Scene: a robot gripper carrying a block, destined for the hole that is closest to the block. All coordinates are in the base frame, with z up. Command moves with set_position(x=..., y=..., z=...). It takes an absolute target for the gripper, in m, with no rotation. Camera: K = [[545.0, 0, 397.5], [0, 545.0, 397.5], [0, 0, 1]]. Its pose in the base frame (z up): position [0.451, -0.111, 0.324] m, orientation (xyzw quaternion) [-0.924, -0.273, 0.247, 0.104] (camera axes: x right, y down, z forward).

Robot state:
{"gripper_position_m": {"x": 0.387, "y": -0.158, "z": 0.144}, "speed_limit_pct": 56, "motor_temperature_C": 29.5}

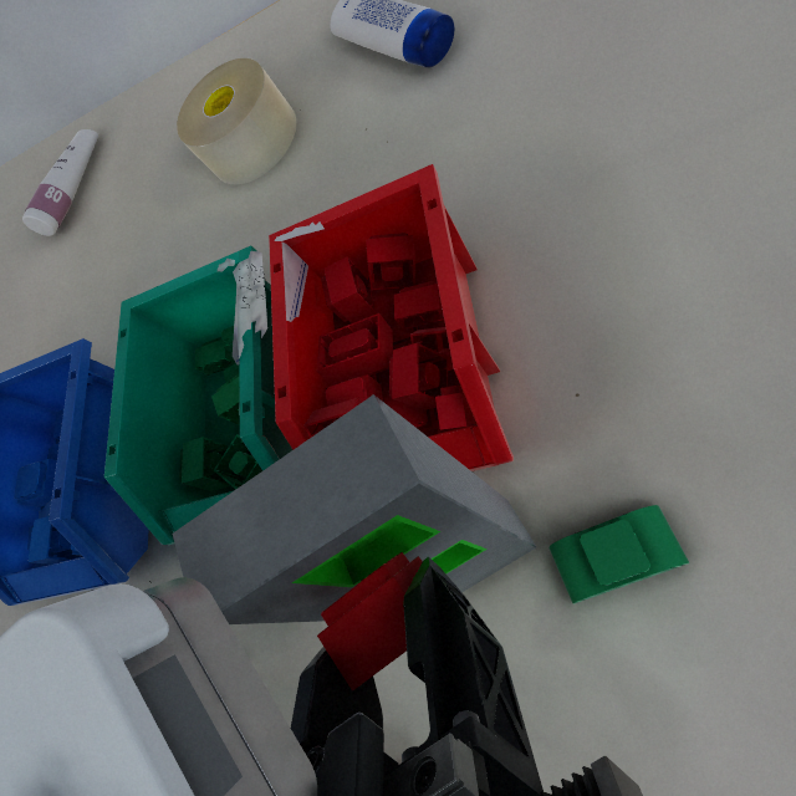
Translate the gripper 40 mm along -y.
set_position(x=0.387, y=-0.198, z=0.144)
